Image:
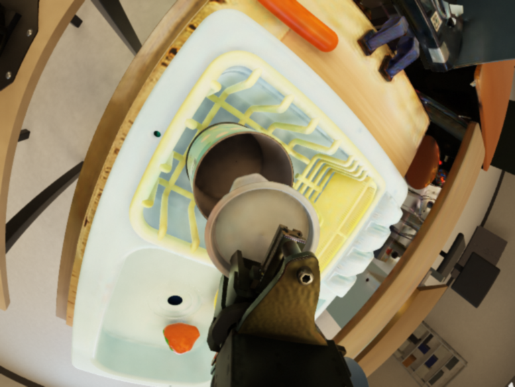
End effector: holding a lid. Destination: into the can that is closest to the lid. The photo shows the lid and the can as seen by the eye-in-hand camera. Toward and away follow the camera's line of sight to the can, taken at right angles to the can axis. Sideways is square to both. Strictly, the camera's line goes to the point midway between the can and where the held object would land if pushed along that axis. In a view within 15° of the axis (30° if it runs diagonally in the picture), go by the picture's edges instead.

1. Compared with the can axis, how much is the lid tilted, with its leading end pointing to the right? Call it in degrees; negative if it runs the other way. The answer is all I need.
9

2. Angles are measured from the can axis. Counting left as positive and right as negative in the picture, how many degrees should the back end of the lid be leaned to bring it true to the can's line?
-9°

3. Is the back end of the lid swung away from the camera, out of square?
No

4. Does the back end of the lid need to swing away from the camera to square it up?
Yes

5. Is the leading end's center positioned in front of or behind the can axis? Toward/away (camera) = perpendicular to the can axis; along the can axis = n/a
behind

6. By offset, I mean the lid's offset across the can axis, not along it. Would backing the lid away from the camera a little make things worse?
Yes
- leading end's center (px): (261, 232)
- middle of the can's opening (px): (246, 184)
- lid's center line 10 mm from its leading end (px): (263, 240)
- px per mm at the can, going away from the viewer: 1.5
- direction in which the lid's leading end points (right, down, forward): [-0.07, -0.26, 0.96]
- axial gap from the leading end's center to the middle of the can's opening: 1.4 cm
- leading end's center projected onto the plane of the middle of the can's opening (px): (254, 221)
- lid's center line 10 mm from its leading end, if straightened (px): (268, 241)
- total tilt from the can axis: 18°
